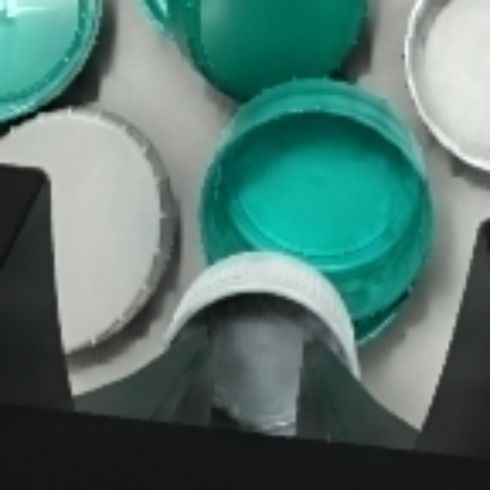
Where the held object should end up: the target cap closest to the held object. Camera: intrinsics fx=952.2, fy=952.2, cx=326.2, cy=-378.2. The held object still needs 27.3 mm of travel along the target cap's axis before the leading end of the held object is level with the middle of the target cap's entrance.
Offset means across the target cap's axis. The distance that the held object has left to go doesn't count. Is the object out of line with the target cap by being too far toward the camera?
Yes
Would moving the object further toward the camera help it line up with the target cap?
No
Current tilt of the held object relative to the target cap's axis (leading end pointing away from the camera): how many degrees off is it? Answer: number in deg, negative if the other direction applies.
8
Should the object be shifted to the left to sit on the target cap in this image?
No
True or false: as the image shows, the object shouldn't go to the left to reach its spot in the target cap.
True
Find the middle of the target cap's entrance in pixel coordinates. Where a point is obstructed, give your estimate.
[315, 220]
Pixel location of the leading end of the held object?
[263, 336]
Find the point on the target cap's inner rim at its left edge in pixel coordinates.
[202, 203]
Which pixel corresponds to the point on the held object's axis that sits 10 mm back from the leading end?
[255, 391]
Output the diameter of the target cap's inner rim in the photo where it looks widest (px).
224 px
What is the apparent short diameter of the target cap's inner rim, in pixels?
205 px
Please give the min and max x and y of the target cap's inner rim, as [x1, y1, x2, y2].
[204, 113, 427, 323]
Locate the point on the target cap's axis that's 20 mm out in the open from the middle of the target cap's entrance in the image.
[305, 317]
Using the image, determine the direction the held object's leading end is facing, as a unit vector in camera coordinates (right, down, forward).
[0.04, 0.02, 1.00]
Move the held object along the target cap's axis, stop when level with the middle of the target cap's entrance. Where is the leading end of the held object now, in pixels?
[283, 201]
